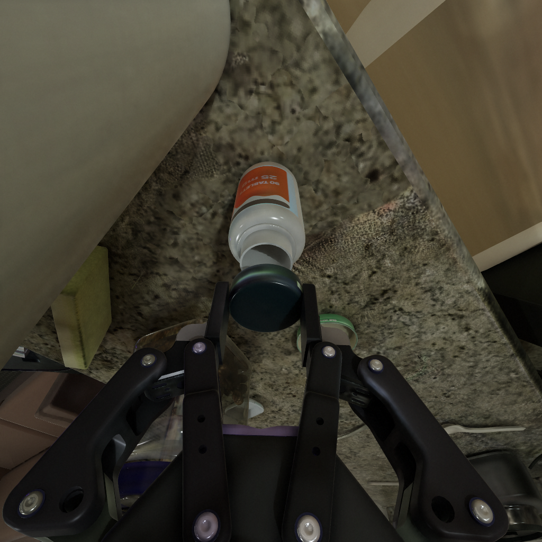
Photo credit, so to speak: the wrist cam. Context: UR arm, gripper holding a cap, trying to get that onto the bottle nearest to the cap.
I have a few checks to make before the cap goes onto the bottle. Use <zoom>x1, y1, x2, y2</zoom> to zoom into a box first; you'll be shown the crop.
<zoom>190, 200, 310, 320</zoom>
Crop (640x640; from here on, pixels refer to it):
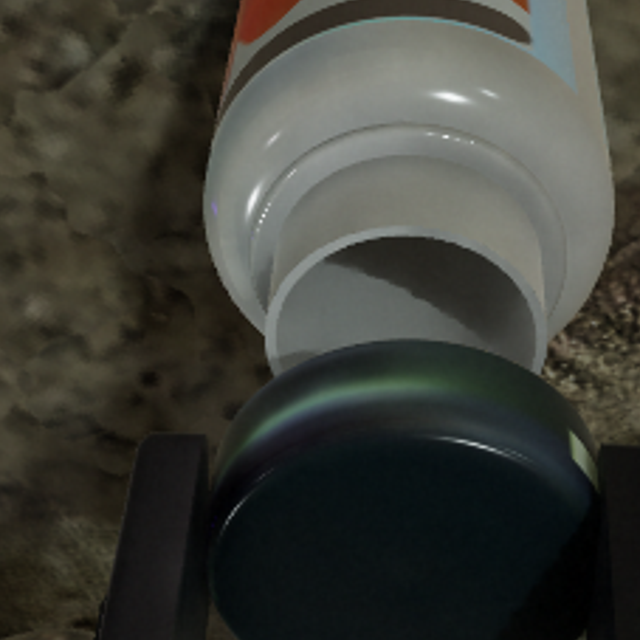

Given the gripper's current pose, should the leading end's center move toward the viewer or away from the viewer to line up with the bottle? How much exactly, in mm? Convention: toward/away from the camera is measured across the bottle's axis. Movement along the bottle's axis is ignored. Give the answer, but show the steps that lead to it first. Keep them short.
Leading end at (407, 486), bottle at (406, 343)
Gap along the axis ≈ 19.4 mm
Pushed straight on, it lands at (410, 368)
Its miss has a component of 25.1 px away from the viewer
Scale that way ≈ 6.93 px/mm
Offset = 25.1 / 6.93 = 3.6 mm
Answer: toward, 3.6 mm

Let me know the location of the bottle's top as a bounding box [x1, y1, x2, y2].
[264, 225, 548, 449]

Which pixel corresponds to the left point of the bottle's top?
(263, 340)

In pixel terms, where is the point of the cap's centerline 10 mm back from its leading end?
(408, 556)

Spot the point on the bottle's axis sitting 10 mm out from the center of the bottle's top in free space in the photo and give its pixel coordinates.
(404, 401)

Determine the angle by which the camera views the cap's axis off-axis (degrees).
44°

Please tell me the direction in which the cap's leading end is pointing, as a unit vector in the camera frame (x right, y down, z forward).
[-0.01, -0.64, 0.76]

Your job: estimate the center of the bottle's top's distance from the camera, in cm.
18.2 cm

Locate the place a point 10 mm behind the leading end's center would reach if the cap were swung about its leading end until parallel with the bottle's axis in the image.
(406, 555)
